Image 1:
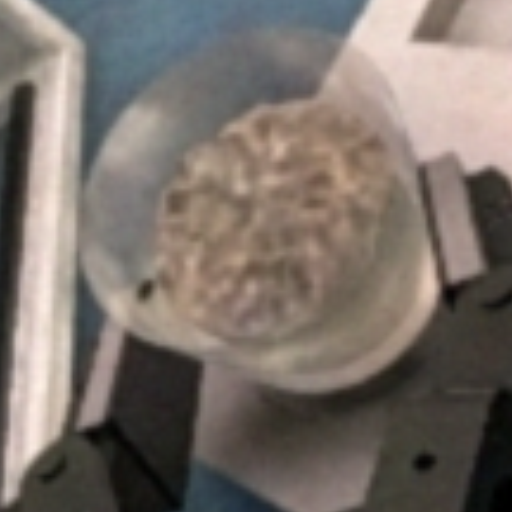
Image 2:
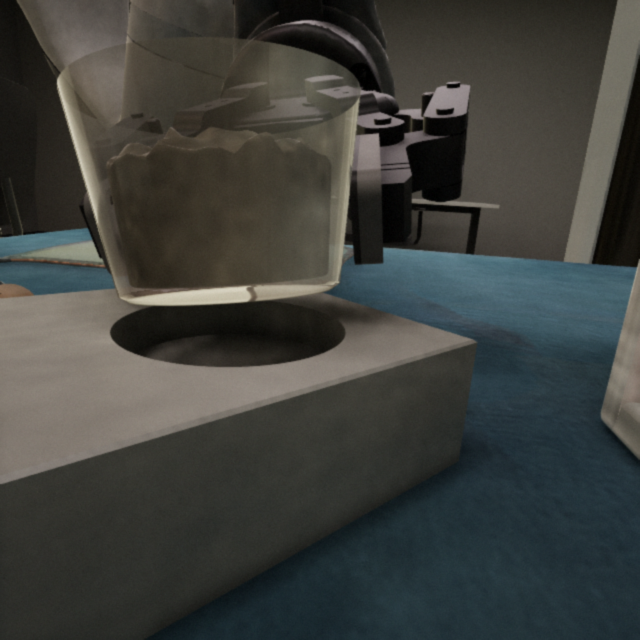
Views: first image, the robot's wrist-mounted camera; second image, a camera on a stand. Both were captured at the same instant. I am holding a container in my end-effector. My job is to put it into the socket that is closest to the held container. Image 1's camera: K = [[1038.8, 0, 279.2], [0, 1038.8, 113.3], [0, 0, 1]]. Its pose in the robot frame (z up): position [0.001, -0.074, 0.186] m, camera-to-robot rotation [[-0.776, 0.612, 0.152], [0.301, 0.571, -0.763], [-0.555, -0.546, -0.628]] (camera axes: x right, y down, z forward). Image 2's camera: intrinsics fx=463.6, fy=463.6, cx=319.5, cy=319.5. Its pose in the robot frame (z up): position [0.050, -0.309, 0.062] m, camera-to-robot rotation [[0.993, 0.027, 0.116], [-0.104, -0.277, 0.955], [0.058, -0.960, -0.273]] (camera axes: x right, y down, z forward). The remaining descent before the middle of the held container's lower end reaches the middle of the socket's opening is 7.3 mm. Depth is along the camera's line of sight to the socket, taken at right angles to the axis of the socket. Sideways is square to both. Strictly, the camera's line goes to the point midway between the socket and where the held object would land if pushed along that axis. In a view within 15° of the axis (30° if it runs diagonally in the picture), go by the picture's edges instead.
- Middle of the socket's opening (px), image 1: x=347, y=289
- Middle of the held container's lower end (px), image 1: x=328, y=273
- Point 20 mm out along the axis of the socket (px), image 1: x=292, y=241
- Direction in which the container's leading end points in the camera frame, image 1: [0.43, 0.52, 0.74]
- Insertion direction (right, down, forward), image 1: [0.55, 0.55, 0.63]
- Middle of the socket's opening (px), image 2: x=233, y=324
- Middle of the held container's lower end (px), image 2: x=233, y=293
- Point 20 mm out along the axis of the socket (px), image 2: x=233, y=235
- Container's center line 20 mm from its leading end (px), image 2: x=226, y=201
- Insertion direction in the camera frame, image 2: [-0.06, 0.96, 0.27]
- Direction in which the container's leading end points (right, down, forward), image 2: [0.05, 0.99, 0.15]
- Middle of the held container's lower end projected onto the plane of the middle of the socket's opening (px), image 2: x=233, y=324
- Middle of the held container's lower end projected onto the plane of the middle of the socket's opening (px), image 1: x=347, y=290

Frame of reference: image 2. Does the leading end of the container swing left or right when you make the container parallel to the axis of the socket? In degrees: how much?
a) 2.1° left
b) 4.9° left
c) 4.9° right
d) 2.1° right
b

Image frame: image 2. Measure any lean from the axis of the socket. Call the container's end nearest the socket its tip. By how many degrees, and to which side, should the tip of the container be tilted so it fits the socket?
4.9° to the left

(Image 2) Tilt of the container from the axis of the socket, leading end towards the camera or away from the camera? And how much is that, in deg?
8.4° towards

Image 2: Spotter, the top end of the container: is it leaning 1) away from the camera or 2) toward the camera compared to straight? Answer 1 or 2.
1
